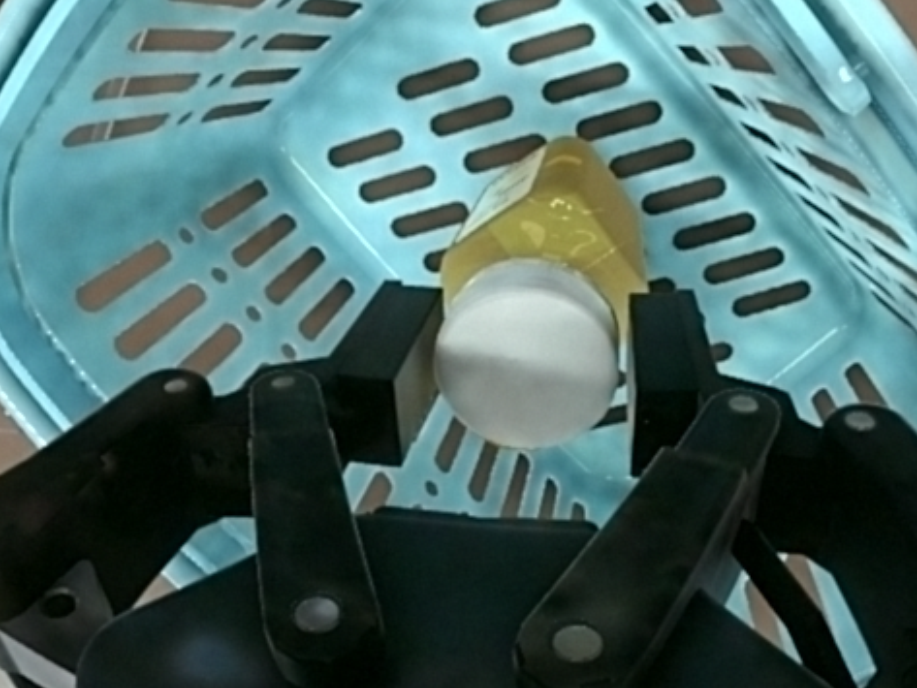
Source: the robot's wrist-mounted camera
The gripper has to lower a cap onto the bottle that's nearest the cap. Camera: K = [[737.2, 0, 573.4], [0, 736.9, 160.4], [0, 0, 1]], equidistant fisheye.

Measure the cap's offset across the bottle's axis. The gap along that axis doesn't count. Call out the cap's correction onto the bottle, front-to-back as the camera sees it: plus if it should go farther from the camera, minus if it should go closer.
+18.3 mm

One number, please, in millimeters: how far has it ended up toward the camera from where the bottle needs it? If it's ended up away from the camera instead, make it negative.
+18.3 mm
